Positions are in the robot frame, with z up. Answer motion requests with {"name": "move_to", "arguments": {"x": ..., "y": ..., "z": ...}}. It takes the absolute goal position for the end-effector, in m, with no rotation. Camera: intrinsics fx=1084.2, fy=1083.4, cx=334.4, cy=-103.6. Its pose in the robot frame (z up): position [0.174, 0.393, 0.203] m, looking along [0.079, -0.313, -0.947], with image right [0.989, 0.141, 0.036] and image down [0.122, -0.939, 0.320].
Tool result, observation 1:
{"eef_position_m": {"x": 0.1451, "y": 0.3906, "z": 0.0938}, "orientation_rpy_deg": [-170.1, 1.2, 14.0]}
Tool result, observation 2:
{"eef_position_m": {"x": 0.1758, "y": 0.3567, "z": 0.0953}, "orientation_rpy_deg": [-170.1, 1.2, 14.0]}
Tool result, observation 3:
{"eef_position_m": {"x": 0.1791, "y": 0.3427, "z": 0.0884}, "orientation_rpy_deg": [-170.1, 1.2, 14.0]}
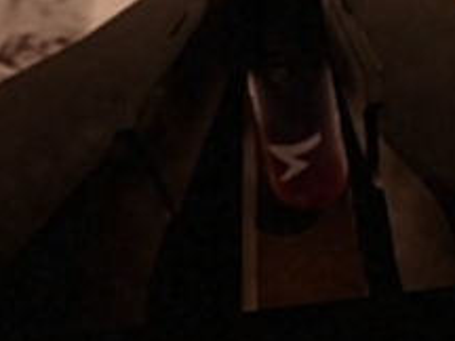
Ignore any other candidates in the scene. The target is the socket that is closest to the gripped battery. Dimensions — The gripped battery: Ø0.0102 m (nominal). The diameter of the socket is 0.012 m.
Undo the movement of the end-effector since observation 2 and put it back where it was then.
{"name": "move_to", "arguments": {"x": 0.1758, "y": 0.3567, "z": 0.0953}}
